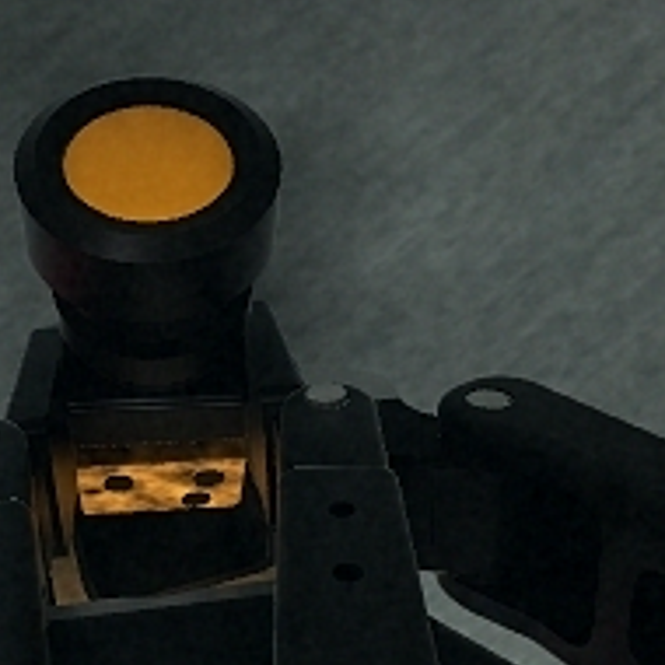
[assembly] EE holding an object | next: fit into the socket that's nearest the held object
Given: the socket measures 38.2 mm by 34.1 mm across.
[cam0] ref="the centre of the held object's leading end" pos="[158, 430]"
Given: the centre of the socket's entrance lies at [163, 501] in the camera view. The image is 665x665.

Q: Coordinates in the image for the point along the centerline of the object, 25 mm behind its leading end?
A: [155, 356]
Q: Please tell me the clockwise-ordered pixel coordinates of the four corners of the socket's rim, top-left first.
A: [58, 450], [216, 413], [279, 558], [97, 609]
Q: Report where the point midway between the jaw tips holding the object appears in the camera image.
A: [156, 367]
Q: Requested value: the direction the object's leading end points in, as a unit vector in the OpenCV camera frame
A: [-0.04, 0.59, 0.81]
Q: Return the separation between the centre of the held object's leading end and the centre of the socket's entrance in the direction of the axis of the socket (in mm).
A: 14.9
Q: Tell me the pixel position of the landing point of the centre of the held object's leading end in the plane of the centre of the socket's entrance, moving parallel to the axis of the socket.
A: [161, 480]
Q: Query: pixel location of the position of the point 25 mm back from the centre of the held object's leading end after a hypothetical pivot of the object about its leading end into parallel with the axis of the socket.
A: [151, 331]
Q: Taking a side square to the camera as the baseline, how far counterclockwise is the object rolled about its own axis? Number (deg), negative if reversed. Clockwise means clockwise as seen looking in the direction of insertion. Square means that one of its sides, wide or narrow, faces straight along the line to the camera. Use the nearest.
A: +1
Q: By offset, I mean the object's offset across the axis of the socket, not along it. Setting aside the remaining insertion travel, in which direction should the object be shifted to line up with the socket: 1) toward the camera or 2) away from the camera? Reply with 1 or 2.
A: 1
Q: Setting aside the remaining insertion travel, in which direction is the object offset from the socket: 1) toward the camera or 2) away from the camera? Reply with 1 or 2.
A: 2
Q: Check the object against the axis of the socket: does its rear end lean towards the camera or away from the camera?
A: towards
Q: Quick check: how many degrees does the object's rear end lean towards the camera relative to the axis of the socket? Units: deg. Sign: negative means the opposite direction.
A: +13
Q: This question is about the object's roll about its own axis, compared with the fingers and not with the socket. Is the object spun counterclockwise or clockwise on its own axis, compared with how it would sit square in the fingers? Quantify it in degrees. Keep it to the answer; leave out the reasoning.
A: 2 deg clockwise
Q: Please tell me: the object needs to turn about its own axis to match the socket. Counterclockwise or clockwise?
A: counterclockwise
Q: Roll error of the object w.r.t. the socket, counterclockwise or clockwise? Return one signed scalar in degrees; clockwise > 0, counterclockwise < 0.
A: +13
